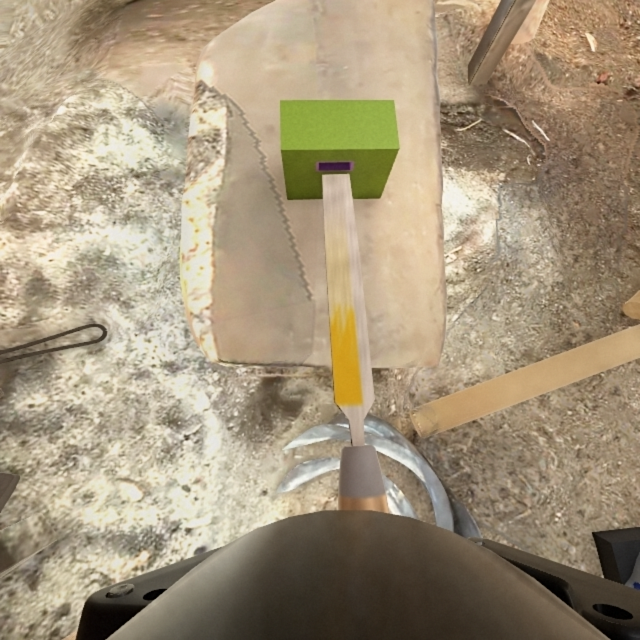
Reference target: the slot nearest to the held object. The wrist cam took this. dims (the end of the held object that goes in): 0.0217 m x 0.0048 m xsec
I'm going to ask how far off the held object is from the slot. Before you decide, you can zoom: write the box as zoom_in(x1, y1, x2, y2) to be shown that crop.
zoom_in(270, 160, 410, 300)
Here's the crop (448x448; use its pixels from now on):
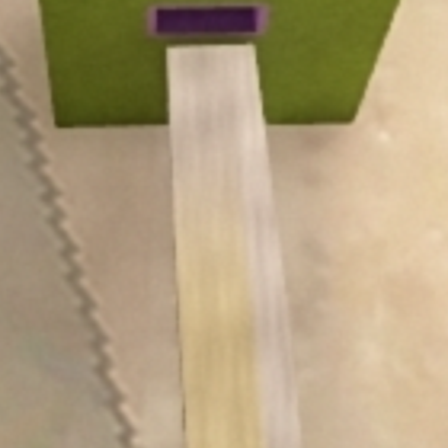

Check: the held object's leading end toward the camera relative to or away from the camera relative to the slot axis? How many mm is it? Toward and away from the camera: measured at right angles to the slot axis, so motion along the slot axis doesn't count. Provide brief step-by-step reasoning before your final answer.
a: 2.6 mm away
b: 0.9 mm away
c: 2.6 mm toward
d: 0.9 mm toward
Leading end at [209, 53], slot at [207, 20]
Gap along the axis ≈ 11.3 mm
Pushed straight in, it lands at [207, 12]
Its miss has a component of 7.8 px toward the camera
Scale that way ≈ 3.0 px/mm
Offset = 7.8 / 3.0 = 2.6 mm
Answer: c

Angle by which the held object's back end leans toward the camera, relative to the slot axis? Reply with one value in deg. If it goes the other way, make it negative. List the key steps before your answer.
If it were straight, the held object would be seen about 51° from end-on
It's seen about 42° from end-on
Its back end leans 51 - 42 = 9° toward the camera, so its leading end points away from the camera
Answer: 9

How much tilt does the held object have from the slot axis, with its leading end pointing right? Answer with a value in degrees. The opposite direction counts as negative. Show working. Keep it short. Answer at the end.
Leading end at [209, 53]
50 mm back along its center line: [223, 219]
If it were straight, that would be at [221, 242]
The difference has a component of 3.7 px right
At about 4.45 px/mm, that's 3.7 / 4.45 = 0.8 mm
Its back end leans asin(0.8 / 50) = 1° that way, so its leading end points left
Answer: -1

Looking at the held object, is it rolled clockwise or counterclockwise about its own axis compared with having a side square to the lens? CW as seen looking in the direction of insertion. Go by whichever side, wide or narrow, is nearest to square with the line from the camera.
Clockwise

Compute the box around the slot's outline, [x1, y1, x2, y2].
[155, 7, 261, 34]

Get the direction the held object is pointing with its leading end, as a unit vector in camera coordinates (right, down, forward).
[-0.04, -0.93, 0.37]

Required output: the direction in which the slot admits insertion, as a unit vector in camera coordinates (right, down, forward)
[-0.04, -0.98, 0.21]

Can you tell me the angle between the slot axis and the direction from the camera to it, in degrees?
50

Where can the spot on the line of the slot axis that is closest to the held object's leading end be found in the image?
[209, 60]
